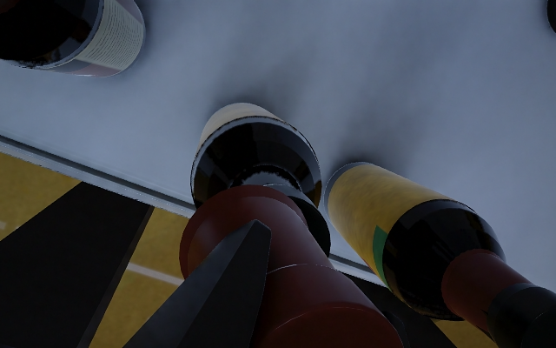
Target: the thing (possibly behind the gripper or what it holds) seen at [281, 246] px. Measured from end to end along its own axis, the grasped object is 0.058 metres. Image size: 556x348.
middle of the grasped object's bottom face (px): (247, 250)
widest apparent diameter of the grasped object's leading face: 136 px
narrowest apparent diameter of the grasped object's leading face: 121 px
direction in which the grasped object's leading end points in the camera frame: [-0.30, -0.25, 0.92]
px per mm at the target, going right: 3.1
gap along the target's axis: 14.9 mm
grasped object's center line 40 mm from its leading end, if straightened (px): (262, 322)
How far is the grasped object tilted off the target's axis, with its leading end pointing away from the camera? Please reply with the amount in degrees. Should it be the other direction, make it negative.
-6
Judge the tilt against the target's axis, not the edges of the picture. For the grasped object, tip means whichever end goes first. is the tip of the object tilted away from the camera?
no
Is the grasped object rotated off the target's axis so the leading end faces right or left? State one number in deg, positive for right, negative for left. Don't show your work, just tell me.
-8
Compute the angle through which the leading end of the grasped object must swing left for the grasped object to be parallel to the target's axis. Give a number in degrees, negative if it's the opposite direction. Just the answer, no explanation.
-8
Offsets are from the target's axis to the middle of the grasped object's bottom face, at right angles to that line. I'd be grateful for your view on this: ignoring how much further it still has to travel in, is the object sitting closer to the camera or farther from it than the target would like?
closer
